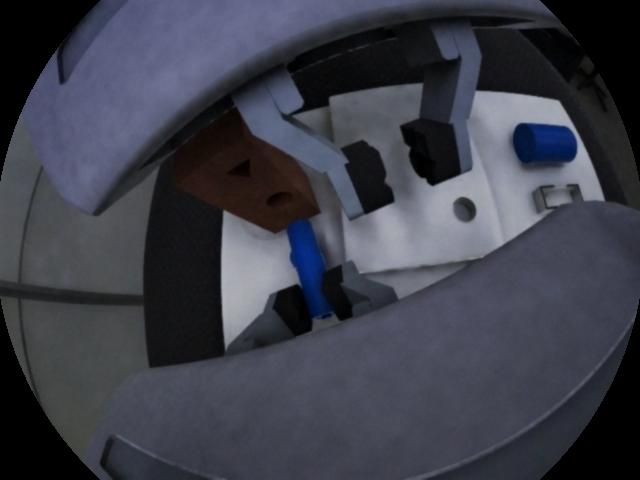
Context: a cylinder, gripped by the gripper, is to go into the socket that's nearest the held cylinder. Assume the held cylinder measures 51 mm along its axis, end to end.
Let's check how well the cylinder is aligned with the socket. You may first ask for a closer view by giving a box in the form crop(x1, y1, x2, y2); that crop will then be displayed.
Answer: crop(210, 130, 400, 320)
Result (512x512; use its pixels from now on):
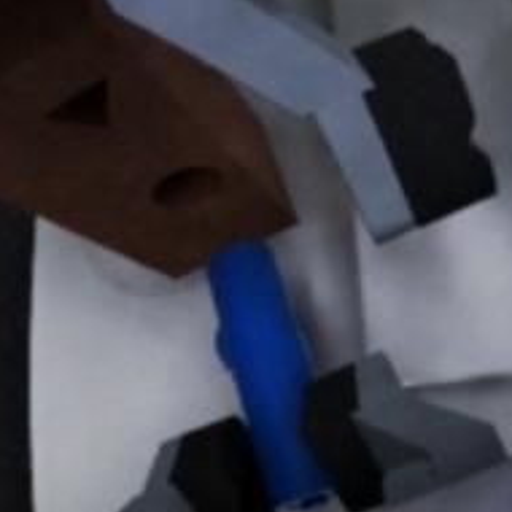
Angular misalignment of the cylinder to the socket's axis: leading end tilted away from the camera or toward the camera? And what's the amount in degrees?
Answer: 11° away
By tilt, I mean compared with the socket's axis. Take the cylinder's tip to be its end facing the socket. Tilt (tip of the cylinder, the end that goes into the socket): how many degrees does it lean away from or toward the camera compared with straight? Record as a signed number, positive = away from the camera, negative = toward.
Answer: 11°
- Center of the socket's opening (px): (188, 187)
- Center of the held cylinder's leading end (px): (239, 260)
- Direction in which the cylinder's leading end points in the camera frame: [-0.29, -0.84, 0.46]
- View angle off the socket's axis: 60°
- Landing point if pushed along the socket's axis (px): (213, 179)
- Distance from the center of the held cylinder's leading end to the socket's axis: 5.7 mm
